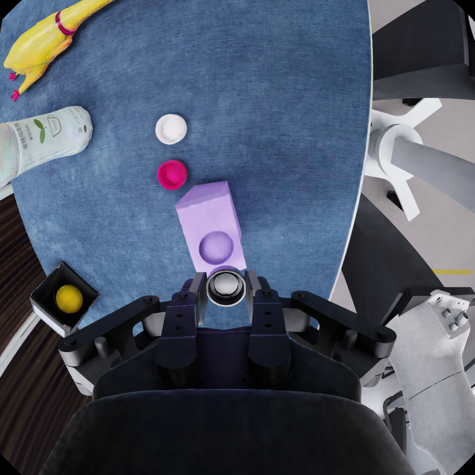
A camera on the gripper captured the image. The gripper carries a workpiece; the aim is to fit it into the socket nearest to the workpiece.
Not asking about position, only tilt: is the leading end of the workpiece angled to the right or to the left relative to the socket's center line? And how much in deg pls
Right, 16°
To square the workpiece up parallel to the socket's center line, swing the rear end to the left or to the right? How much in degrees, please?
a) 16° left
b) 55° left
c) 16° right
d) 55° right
c
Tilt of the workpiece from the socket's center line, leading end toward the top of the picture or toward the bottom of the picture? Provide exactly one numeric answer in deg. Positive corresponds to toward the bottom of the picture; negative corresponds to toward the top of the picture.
5
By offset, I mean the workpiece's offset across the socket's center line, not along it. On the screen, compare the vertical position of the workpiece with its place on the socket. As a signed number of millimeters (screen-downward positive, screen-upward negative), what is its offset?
+17.9 mm
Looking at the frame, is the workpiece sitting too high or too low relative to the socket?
Too low
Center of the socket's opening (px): (216, 248)
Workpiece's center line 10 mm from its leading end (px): (226, 288)
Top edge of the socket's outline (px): (216, 230)
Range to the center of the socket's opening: 18.5 cm
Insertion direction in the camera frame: [-0.32, -0.25, 0.91]
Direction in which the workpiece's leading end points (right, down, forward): [-0.05, -0.18, 0.98]
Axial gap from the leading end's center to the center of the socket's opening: 29.9 mm
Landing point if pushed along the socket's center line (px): (216, 268)
